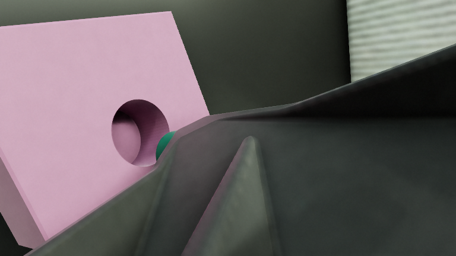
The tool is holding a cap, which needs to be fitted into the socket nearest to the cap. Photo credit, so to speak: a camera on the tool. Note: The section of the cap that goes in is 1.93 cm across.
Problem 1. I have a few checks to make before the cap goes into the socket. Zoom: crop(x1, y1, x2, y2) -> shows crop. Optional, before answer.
crop(40, 30, 240, 230)
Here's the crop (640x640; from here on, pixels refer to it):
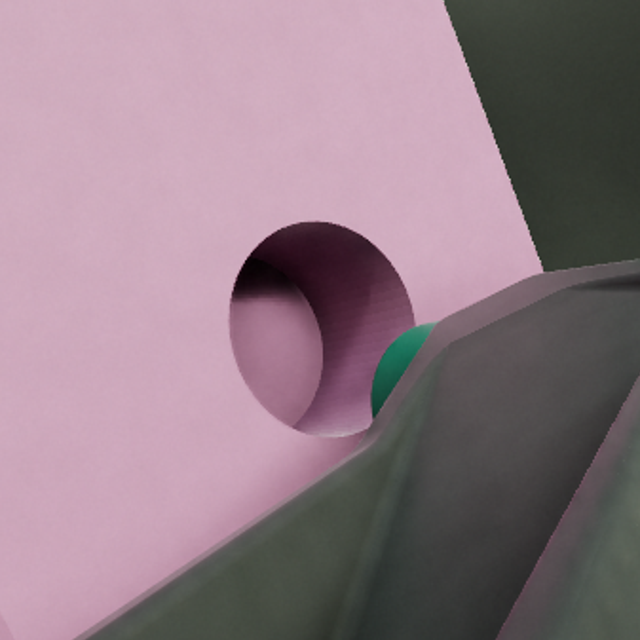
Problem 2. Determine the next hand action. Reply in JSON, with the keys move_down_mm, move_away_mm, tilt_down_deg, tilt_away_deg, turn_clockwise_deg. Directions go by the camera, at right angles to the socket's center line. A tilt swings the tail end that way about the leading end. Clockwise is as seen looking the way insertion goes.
{"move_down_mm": -9.5, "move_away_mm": -10.2, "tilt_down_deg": -4, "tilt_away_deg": 6, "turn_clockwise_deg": 0}
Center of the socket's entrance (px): x=330, y=328
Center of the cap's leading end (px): x=434, y=398
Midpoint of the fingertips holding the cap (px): x=545, y=381
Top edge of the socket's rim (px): x=311, y=220
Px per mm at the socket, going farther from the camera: 8.0
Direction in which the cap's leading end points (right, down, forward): [-0.72, 0.07, 0.69]
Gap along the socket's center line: 2.4 mm
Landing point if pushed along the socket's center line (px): x=420, y=400
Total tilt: 6.9°
